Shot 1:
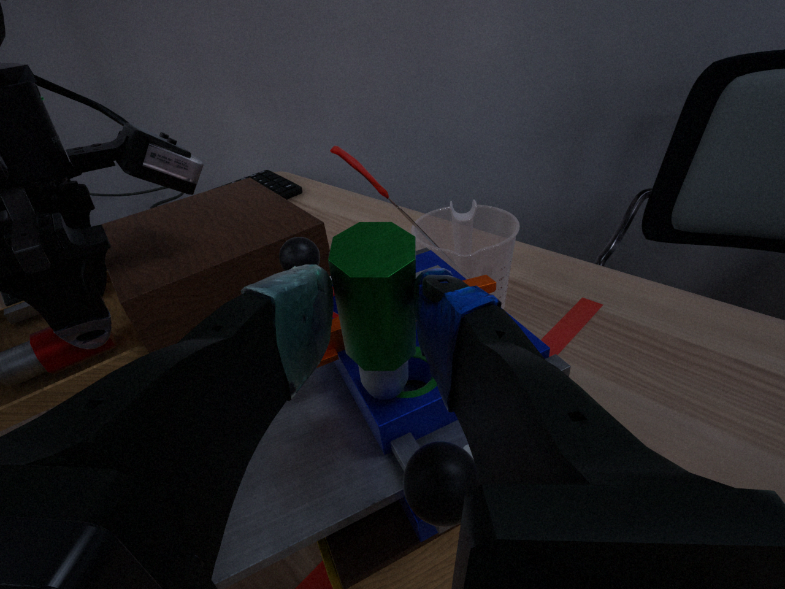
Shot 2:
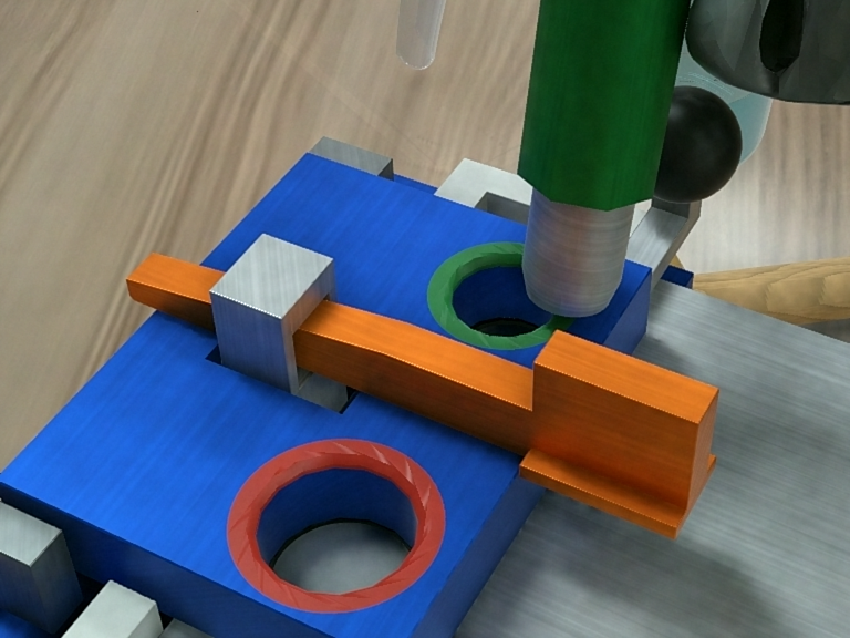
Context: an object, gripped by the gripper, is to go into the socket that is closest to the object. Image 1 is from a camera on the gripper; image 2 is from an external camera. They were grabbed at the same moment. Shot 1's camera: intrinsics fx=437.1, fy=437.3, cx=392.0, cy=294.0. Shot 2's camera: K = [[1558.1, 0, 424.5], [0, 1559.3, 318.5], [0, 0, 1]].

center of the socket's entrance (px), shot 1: (407, 370)
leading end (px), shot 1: (385, 382)
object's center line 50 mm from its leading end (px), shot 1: (376, 284)
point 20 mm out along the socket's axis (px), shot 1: (402, 329)
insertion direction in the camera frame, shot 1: [0.11, 0.81, 0.57]
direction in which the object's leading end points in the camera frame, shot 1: [0.04, 0.69, 0.72]
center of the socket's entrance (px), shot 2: (504, 294)
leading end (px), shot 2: (567, 294)
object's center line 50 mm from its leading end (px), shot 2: (612, 23)
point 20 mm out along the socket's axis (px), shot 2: (505, 205)
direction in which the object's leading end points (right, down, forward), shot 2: [-0.08, 0.82, 0.57]
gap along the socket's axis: 2.0 mm
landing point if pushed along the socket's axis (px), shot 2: (567, 302)
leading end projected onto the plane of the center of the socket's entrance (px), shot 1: (385, 386)
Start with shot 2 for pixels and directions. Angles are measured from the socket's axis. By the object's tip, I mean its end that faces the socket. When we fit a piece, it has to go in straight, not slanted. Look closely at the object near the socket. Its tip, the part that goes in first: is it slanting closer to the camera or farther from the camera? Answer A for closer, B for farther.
A
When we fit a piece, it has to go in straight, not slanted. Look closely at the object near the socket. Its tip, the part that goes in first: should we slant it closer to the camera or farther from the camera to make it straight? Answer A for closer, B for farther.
B
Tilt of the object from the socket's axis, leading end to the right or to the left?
left
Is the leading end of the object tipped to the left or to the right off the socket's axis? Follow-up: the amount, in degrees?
left, 6°
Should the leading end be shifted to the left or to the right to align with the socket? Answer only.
left
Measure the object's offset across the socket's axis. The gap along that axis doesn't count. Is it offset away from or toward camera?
Toward
